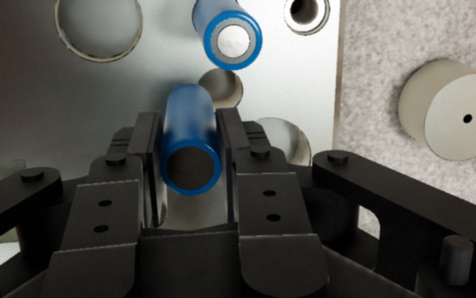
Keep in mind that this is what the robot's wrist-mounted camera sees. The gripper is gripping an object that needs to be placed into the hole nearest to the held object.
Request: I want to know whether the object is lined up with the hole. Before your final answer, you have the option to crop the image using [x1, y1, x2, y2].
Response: [100, 30, 270, 200]
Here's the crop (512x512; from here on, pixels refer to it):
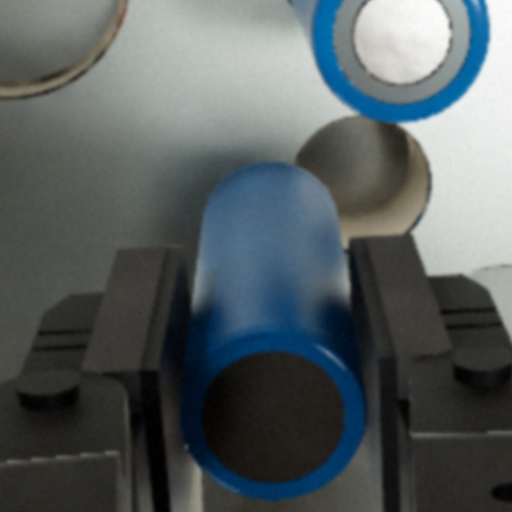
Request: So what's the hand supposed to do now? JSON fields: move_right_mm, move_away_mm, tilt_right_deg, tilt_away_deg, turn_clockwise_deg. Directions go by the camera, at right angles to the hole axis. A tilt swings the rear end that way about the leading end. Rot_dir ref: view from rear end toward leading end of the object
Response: {"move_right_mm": 13.1, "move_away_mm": -1.1, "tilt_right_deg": 3, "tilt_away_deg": 2, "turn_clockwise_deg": 0}
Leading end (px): (271, 225)
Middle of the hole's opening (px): (361, 185)
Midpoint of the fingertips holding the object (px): (271, 350)
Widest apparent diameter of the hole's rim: 137 px
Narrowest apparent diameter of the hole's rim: 130 px
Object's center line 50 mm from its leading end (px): (272, 365)
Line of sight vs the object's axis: 17°
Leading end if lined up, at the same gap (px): (362, 189)
